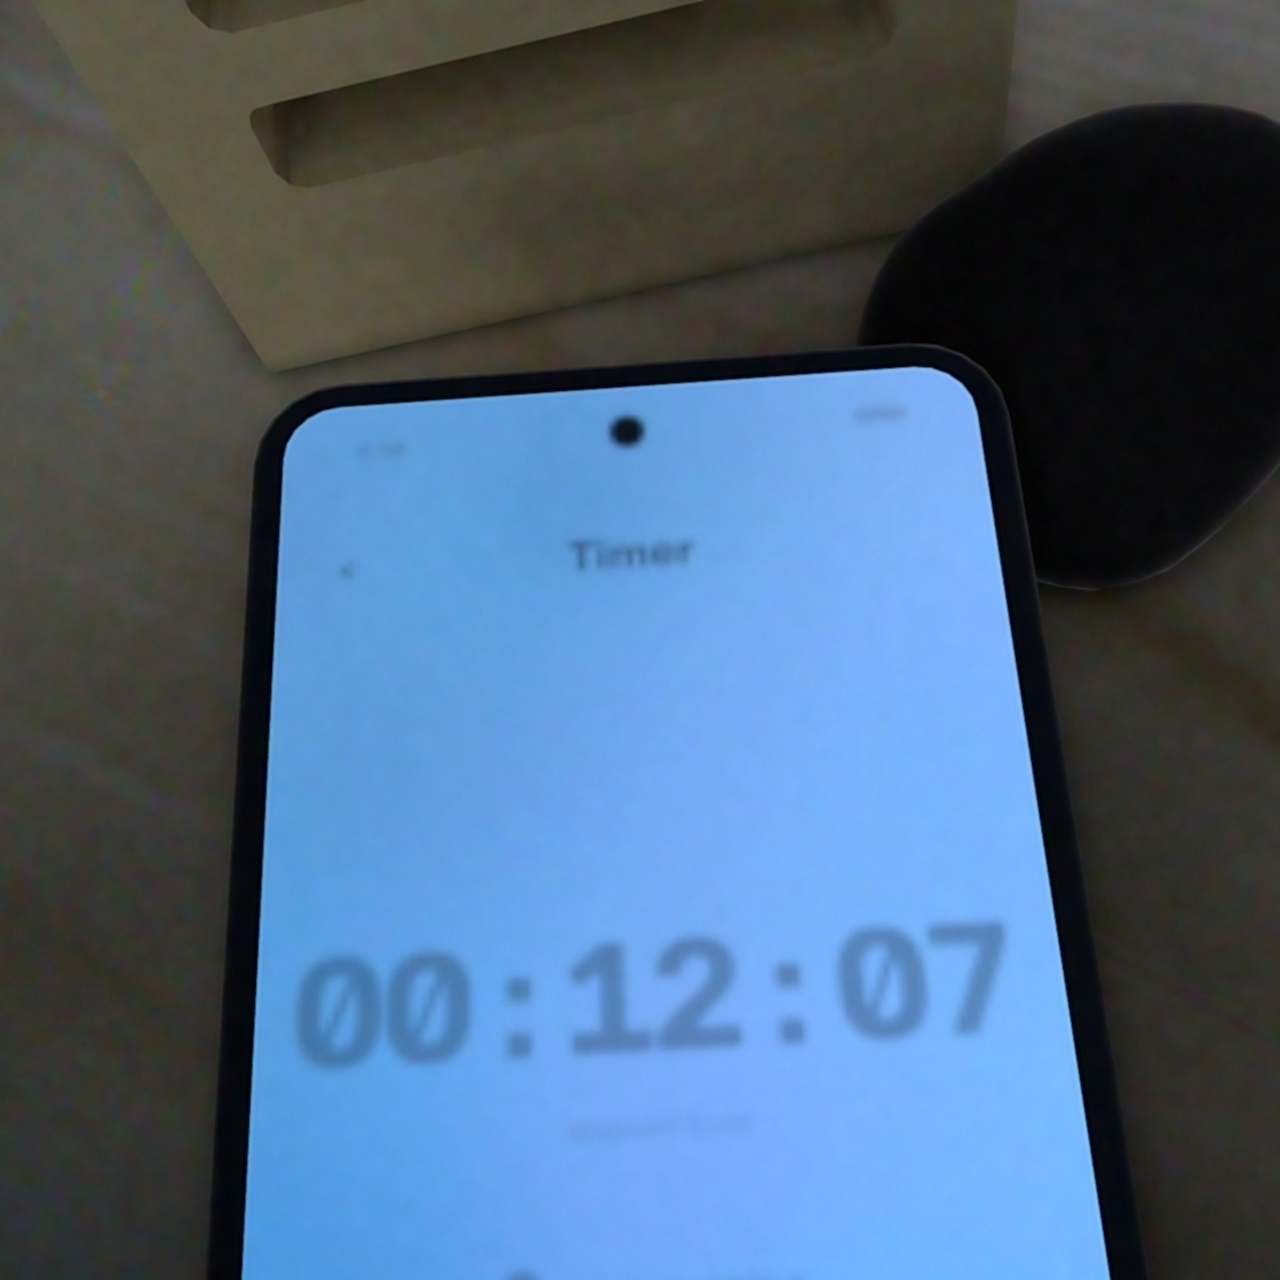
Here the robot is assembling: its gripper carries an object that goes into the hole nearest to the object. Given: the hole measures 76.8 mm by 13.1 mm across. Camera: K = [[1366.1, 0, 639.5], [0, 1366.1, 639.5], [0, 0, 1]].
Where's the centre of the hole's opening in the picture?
[575, 80]
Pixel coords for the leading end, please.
[626, 383]
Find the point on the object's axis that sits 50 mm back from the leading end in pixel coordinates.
[650, 865]
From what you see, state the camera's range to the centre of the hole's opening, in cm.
17.5 cm
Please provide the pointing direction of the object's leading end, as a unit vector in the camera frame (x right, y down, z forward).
[-0.05, -0.93, 0.35]
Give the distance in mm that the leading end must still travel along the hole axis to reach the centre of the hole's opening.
45.4 mm
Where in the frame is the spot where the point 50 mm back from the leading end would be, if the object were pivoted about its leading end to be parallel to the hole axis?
[707, 839]
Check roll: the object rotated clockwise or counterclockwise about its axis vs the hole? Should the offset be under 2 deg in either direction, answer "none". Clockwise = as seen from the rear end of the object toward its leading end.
clockwise
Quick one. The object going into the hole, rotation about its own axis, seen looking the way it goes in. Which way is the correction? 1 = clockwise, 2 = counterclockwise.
2
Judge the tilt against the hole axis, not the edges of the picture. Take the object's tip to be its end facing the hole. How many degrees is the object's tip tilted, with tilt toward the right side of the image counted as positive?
6°
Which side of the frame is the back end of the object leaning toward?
Left
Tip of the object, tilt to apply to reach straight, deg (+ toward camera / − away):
-7°
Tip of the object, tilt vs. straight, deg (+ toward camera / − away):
7°
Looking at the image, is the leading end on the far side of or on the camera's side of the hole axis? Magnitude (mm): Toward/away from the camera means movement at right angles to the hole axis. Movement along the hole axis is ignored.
far side, 0.5 mm
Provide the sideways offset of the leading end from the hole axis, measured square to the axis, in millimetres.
0.6 mm
